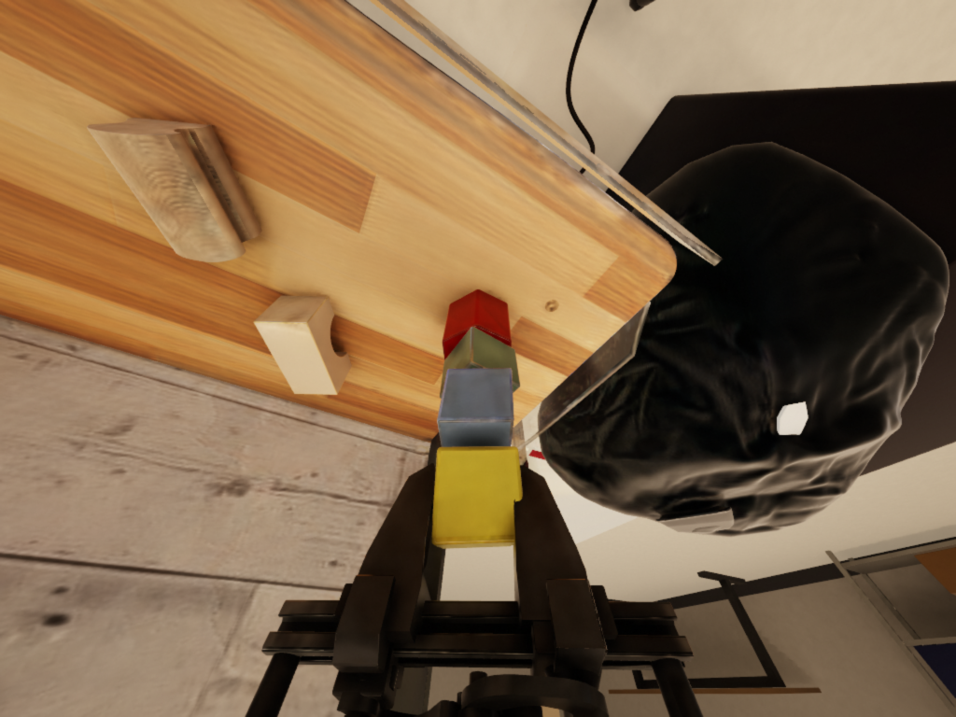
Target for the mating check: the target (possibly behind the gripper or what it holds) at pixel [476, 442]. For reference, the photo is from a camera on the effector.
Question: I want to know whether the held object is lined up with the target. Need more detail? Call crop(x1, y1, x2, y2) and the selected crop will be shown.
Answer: crop(390, 390, 580, 580)
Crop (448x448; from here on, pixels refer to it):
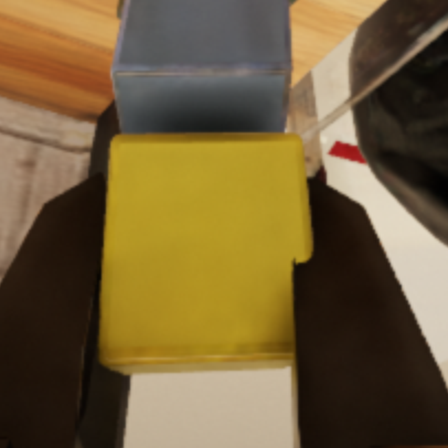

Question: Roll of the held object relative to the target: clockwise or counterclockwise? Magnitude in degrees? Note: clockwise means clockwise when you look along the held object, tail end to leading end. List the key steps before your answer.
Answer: Across its leading end, its midline runs from x=114, y=160 to x=287, y=158
Matched to the target, that would run from x=114, y=162 to x=288, y=156
So it's rolled about 5° clockwise
So: 5° clockwise

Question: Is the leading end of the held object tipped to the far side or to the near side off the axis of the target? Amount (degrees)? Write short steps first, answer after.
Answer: If it were straight, the held object would be seen about 60° from end-on
It's seen about 74° from end-on
Its tail end leans 74 - 60 = 14° to the far side, so its leading end points to the near side
So: 14° to the near side

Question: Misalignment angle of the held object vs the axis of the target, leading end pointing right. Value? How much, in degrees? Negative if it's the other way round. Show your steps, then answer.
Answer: Leading end at x=201, y=159
20 mm back along its center line: x=205, y=294
If it were straight, that would be at x=201, y=285
The difference has a component of 3.7 px right
At about 6.78 px/mm, that's 3.7 / 6.78 = 0.5 mm
Its tail end leans asin(0.5 / 20) = 1° that way, so its leading end points left
So: -1

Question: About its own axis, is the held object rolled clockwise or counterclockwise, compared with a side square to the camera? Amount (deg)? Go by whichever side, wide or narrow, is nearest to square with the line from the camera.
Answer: 4° clockwise
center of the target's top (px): x=202, y=123
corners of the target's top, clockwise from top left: x=108, y=71, x=294, y=69, x=283, y=166, x=125, y=168
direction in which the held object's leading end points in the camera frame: [-0.03, -0.82, 0.58]
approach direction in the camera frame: [-0.01, -0.66, 0.75]
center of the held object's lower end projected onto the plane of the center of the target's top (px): x=201, y=129
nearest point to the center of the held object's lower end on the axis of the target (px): x=202, y=152
